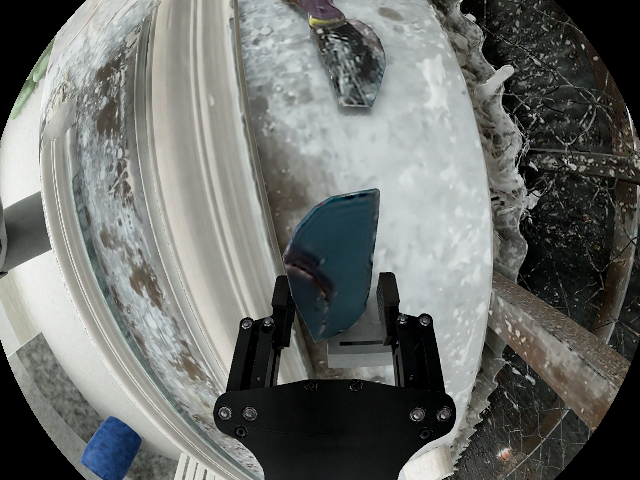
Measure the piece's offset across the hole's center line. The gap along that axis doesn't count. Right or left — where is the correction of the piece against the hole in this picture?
Right
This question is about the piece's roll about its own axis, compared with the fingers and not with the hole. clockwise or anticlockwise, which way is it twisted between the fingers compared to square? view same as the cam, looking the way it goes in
anticlockwise
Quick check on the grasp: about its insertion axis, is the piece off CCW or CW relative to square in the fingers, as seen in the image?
CCW
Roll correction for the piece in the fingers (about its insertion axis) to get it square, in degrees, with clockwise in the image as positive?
27.2°
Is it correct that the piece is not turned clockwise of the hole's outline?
Yes
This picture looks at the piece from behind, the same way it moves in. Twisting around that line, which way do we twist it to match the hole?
Clockwise.
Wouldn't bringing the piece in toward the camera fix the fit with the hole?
Yes
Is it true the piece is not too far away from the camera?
No
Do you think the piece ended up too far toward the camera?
No
